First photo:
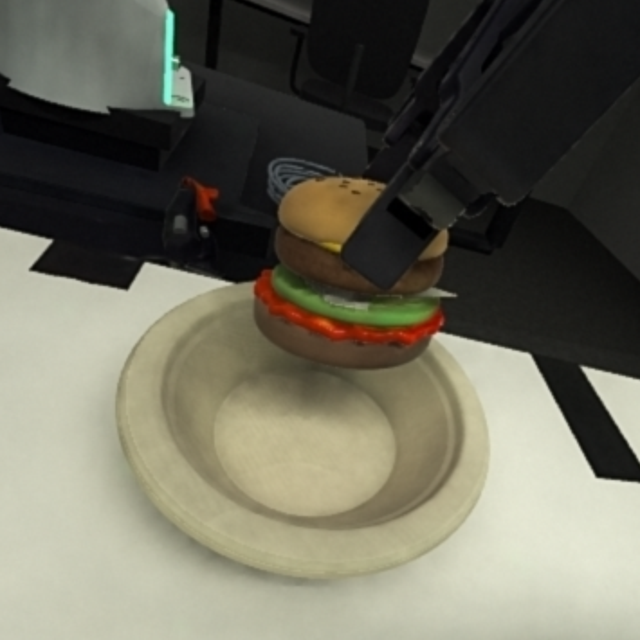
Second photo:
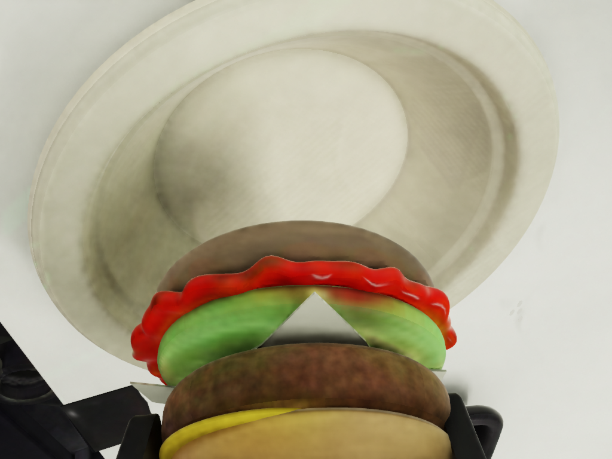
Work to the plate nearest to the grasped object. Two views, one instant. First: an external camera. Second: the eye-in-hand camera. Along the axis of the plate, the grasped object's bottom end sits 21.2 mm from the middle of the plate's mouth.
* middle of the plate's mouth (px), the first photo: [327, 387]
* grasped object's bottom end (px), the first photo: [342, 332]
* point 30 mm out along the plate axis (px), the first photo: [346, 335]
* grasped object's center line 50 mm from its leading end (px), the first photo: [361, 217]
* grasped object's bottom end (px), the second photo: [294, 295]
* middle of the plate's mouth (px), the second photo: [320, 232]
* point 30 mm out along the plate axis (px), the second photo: [351, 309]
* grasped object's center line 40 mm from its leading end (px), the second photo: [299, 441]
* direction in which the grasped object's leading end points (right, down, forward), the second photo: [-0.04, -0.80, 0.60]
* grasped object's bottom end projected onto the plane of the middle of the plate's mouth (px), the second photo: [277, 241]
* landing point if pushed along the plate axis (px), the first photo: [330, 367]
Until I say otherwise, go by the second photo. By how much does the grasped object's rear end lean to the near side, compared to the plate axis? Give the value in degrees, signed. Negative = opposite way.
-4
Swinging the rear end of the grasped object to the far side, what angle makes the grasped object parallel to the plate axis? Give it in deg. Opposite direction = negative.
-4
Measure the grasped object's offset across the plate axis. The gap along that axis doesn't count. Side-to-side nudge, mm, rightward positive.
13 mm
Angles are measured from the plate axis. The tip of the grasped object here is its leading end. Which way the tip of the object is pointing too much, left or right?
It points too much to the right.
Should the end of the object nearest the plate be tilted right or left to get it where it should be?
left
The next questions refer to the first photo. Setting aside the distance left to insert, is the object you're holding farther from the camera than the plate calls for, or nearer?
Farther
